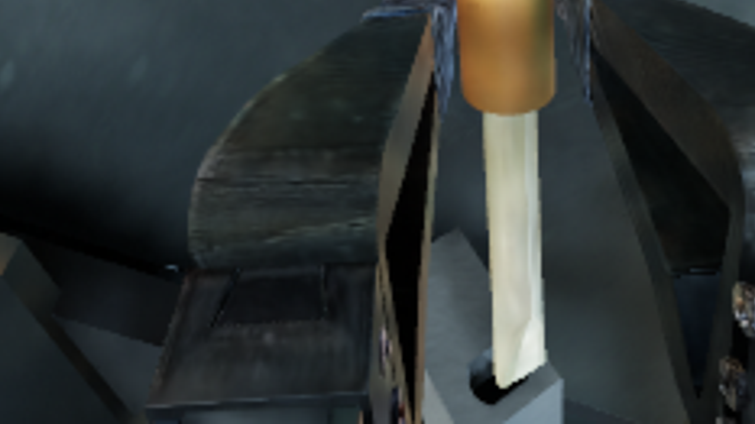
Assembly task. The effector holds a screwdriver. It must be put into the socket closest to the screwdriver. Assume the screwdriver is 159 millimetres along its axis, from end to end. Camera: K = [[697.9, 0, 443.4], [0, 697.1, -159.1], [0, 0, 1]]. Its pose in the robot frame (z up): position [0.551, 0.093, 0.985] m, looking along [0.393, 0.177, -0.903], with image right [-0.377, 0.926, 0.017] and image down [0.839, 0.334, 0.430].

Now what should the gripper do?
Swing the screwdriver's tail end 11° toward the viewer, pivoting on its leading end. Shift the screwdriver 5.5 mm to the left and 4.2 mm away from the viewer. Then guide it straight in.

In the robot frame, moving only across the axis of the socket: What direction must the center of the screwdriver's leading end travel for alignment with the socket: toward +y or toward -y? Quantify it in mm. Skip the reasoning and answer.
4.7 mm -y

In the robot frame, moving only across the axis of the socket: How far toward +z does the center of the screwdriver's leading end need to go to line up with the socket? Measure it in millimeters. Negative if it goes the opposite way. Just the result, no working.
-4.5

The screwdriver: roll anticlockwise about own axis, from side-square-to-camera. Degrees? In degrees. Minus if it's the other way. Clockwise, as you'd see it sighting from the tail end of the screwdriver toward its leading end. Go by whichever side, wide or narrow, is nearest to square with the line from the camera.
33

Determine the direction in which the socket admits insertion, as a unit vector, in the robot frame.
[0.90, 0.44, 0.00]

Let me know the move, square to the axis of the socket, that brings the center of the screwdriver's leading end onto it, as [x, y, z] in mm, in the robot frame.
[2.3, -4.7, -4.5]
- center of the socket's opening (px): (497, 371)
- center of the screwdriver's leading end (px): (520, 371)
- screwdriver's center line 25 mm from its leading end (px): (516, 285)
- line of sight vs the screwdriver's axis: 38°
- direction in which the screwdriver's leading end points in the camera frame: [0.06, 0.97, 0.24]
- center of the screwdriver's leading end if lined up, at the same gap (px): (496, 352)
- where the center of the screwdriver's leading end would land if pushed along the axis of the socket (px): (521, 390)
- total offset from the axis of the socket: 6.9 mm
